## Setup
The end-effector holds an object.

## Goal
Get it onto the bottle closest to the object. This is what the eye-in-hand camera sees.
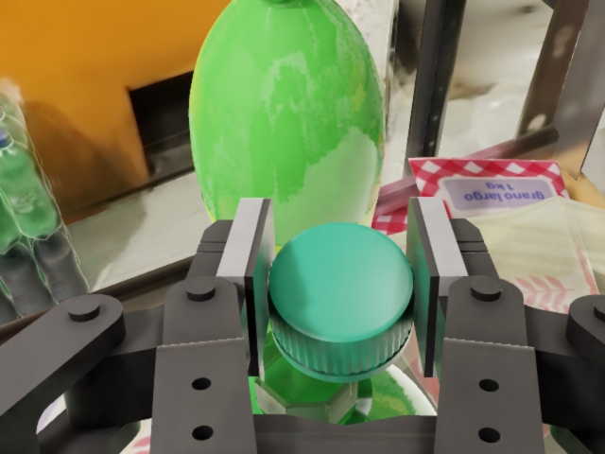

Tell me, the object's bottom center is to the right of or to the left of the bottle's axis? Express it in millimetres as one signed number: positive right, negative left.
8.3
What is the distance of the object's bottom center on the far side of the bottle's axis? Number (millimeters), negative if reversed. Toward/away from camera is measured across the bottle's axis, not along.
1.8
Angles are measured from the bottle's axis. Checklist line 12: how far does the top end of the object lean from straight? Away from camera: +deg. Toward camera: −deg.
-3°
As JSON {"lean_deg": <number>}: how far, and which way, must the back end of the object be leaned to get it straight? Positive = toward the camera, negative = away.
{"lean_deg": -3}
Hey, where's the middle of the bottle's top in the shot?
(305, 360)
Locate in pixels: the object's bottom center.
(341, 318)
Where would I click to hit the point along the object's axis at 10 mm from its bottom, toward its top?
(340, 293)
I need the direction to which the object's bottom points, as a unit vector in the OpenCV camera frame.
[0.05, 0.62, 0.79]
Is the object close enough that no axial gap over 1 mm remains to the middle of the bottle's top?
no
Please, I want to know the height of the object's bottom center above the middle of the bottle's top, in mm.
15.3
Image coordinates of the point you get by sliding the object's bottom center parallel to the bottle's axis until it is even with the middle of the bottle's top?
(340, 353)
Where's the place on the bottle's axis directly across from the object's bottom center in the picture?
(303, 325)
